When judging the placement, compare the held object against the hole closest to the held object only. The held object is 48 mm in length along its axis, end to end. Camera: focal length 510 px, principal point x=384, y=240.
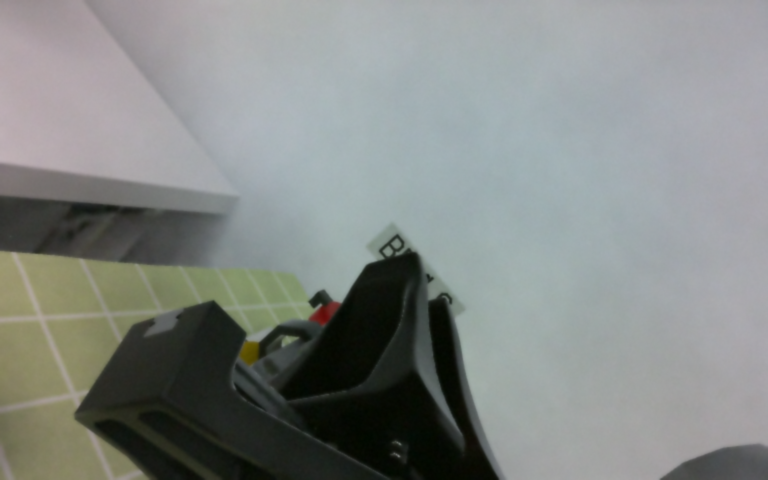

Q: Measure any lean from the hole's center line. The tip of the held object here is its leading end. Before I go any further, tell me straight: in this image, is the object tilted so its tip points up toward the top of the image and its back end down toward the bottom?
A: Yes
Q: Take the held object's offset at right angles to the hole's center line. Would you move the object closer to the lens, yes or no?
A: Yes
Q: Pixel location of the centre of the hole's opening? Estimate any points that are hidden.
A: x=271, y=367
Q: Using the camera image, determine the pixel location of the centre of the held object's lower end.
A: x=297, y=354
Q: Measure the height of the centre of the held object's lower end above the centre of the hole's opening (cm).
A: 1.00 cm
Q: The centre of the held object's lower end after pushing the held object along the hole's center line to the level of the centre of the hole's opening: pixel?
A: x=279, y=370
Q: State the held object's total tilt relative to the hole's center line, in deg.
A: 15 degrees
